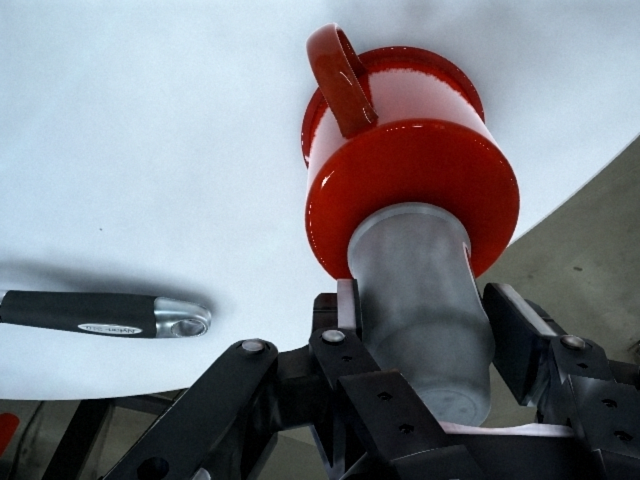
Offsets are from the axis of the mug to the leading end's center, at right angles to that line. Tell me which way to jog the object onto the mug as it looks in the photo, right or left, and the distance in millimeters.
Right, 3 millimeters
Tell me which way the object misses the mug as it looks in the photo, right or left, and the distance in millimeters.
Left, 3 millimeters
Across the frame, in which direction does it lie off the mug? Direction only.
left
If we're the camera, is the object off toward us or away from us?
away from us
